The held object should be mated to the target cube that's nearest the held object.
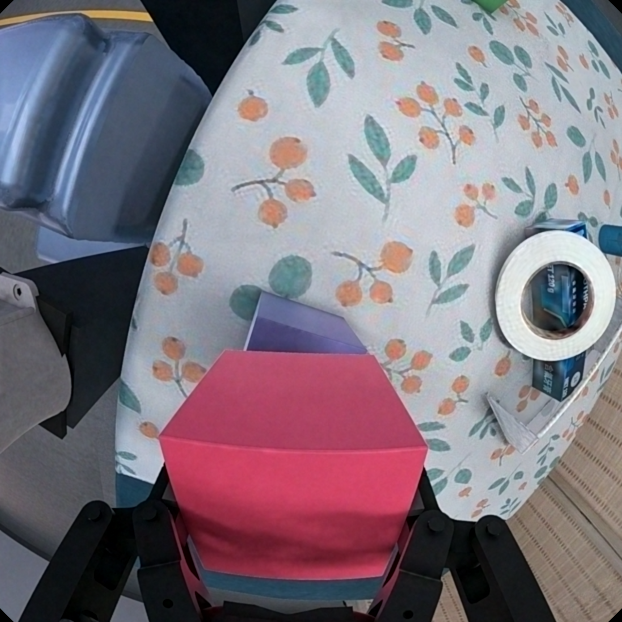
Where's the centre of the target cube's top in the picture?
[295, 384]
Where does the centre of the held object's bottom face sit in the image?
[297, 418]
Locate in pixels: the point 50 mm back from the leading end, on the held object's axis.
[293, 490]
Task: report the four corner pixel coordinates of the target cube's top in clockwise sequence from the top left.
[256, 315], [368, 350], [327, 437], [227, 413]
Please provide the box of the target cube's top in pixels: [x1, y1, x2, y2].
[227, 315, 368, 437]
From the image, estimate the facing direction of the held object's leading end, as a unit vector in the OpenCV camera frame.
[-0.01, -0.21, 0.98]
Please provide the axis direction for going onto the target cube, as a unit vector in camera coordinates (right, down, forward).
[-0.11, -0.27, 0.96]
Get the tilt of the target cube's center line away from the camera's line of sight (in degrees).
30°
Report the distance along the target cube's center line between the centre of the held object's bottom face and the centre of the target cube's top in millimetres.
41 mm
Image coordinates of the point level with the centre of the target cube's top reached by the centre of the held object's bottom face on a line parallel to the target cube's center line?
[293, 379]
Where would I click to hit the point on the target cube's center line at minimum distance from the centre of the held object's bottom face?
[300, 424]
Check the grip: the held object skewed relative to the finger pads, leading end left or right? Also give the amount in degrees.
0°
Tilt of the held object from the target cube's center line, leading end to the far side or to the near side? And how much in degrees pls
far side, 4°
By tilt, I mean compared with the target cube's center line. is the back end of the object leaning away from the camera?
no
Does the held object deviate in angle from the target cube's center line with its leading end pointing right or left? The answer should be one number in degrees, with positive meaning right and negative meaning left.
5
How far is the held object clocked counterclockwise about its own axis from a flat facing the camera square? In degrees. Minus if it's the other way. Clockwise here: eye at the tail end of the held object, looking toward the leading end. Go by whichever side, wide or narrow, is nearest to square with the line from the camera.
2
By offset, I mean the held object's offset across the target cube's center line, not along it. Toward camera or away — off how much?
4 mm toward the camera.
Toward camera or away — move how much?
4 mm away from the camera.
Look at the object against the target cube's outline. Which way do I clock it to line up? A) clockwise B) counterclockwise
A
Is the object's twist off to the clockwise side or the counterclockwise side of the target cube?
counterclockwise
